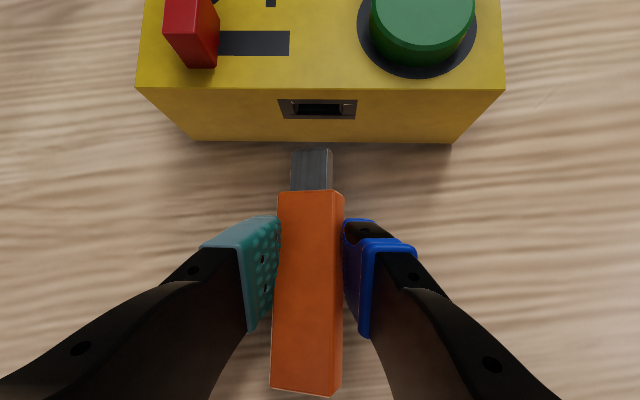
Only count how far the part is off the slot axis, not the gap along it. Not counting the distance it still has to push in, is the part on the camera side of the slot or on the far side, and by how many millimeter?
On the far side, 4.1 mm.

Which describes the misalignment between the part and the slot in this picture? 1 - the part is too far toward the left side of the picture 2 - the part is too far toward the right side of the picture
1

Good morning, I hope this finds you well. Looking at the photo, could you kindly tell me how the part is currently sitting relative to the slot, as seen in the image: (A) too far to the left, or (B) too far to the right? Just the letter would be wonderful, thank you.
A
